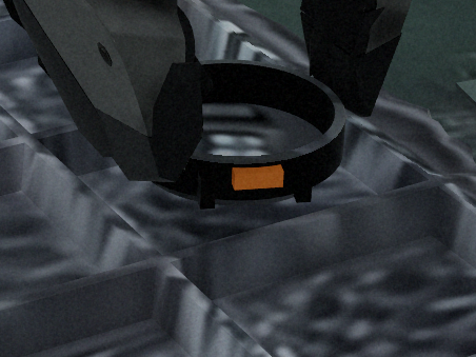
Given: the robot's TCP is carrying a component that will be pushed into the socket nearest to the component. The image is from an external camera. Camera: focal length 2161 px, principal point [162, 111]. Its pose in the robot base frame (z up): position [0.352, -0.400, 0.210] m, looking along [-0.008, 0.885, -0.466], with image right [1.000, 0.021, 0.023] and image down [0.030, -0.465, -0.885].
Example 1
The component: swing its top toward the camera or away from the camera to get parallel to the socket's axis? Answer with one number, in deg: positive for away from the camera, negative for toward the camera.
0
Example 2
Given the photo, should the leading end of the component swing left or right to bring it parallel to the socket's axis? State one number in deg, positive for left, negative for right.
0
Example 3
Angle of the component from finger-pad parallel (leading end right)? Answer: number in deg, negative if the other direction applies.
1
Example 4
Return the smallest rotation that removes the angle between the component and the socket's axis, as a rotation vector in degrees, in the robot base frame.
[0, 0, 0]
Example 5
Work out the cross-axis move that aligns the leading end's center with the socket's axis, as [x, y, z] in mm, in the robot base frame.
[-0.1, 6.7, 0.0]
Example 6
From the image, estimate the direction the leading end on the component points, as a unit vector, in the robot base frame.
[0.00, 0.00, -1.00]
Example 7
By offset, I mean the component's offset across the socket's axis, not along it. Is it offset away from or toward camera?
Toward
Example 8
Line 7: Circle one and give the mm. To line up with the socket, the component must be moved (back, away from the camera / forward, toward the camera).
Back, away from the camera, 6.7 mm
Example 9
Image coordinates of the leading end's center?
[232, 157]
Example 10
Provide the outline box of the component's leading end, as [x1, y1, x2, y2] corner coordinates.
[129, 110, 335, 209]
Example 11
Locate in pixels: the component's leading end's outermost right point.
[335, 162]
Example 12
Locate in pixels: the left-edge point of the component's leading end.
[129, 153]
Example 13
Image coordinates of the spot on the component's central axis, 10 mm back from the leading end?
[234, 116]
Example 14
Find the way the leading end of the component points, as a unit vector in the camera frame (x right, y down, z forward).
[-0.02, 0.89, 0.46]
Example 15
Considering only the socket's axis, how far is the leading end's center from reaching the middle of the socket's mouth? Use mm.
4.2 mm
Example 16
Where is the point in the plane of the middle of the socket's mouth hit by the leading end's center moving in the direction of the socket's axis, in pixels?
[231, 174]
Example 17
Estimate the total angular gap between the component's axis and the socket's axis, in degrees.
0
